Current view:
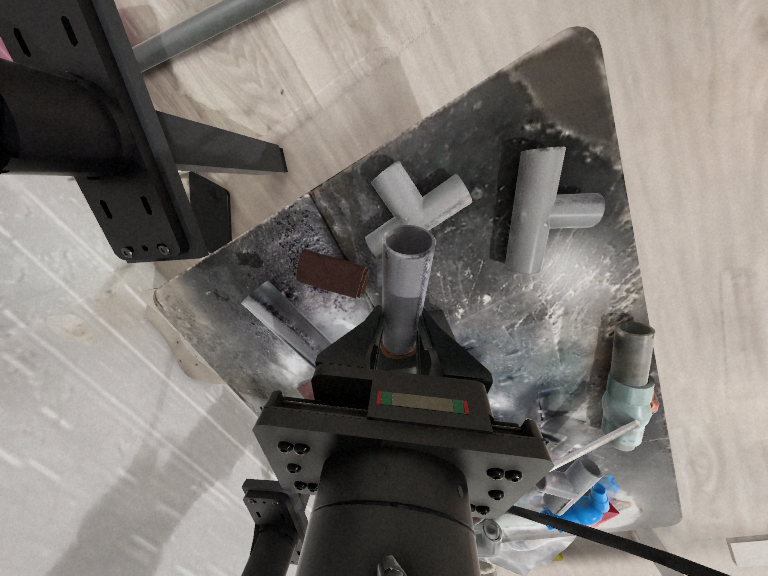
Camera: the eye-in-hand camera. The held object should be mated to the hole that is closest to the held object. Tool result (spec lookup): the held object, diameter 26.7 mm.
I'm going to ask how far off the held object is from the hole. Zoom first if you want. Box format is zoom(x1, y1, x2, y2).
zoom(330, 230, 520, 420)
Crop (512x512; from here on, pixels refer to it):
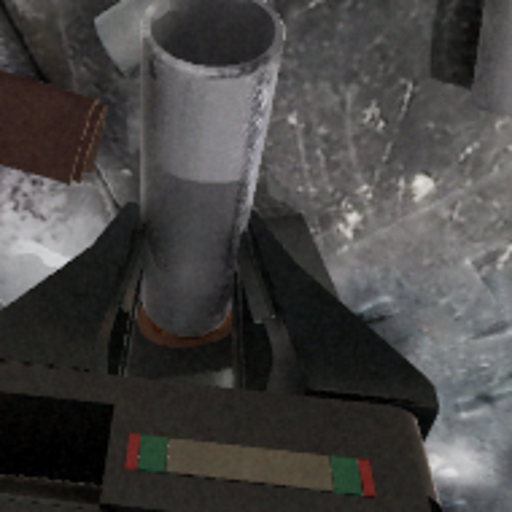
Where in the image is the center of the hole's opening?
[192, 309]
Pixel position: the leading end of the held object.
[186, 295]
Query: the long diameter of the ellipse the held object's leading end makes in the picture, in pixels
92
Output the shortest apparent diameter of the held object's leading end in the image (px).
80
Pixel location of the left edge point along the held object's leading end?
[141, 301]
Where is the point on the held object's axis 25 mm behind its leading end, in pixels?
[191, 246]
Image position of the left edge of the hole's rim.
[147, 319]
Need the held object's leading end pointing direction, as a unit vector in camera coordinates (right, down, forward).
[0.00, 0.67, 0.74]
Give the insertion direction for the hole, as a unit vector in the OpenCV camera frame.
[0.21, 0.91, 0.36]
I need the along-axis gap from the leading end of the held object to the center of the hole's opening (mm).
8.6
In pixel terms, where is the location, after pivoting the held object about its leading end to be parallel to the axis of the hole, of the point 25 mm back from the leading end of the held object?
[170, 221]
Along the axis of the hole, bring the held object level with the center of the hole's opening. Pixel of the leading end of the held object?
[192, 319]
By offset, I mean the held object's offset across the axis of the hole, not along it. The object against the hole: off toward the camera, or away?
toward the camera
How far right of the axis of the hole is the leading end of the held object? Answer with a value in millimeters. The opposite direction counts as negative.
-0.8
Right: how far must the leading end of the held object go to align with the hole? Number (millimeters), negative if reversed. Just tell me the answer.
0.8
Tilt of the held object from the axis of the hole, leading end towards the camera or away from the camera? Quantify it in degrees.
27° away
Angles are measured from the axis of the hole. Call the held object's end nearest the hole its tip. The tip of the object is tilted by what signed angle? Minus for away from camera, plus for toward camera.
-27°
